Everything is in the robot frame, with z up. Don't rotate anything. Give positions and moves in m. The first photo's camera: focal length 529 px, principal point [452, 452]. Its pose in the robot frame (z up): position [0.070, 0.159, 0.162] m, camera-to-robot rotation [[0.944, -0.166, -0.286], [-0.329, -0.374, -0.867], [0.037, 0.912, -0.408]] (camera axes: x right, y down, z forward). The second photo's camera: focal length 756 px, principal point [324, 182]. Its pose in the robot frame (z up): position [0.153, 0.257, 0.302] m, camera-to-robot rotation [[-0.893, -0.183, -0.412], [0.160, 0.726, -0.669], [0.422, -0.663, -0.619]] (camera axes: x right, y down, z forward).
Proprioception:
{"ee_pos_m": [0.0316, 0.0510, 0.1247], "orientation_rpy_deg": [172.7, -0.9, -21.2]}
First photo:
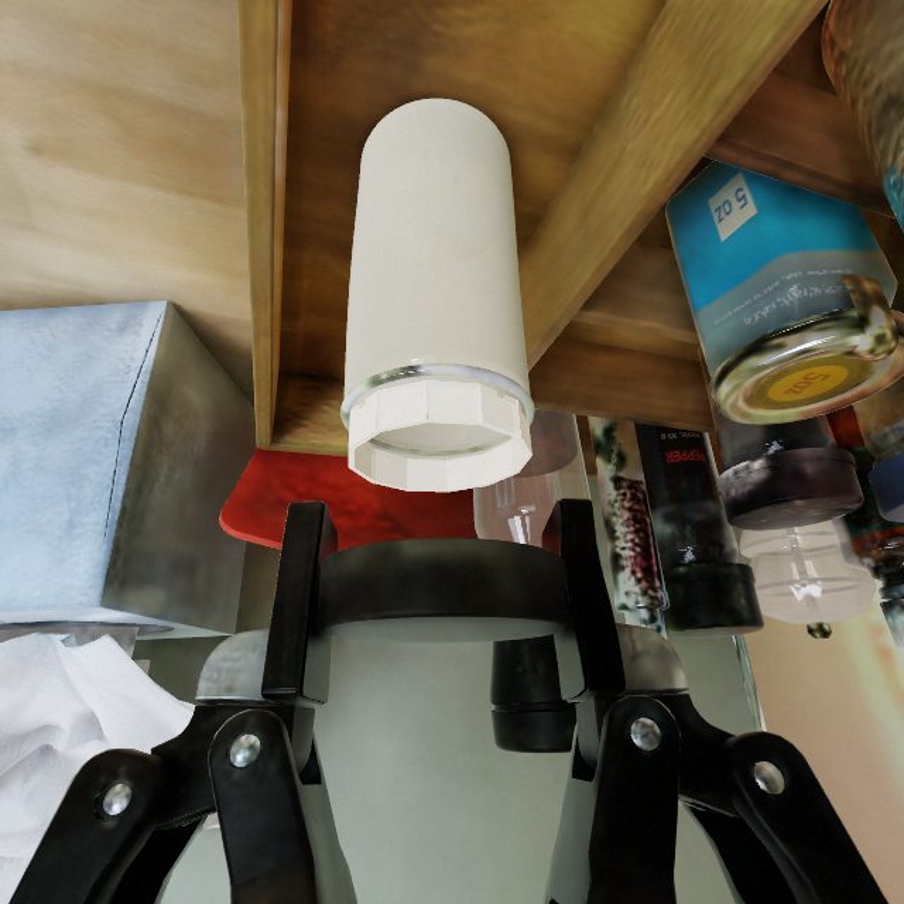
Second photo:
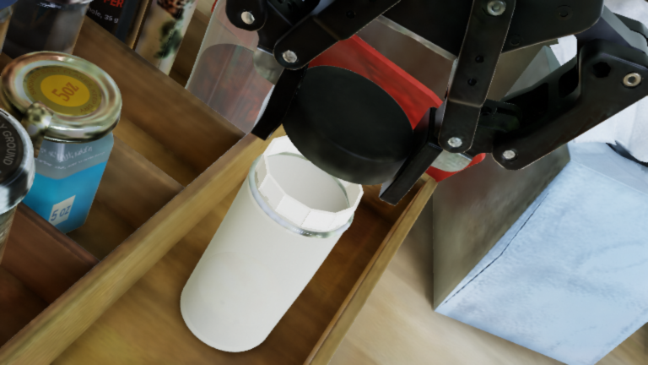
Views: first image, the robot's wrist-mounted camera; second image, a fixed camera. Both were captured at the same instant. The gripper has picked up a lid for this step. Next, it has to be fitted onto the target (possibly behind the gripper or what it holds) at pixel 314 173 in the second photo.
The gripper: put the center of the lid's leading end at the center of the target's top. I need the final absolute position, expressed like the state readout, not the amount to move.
[0.0294, 0.0450, 0.0977]
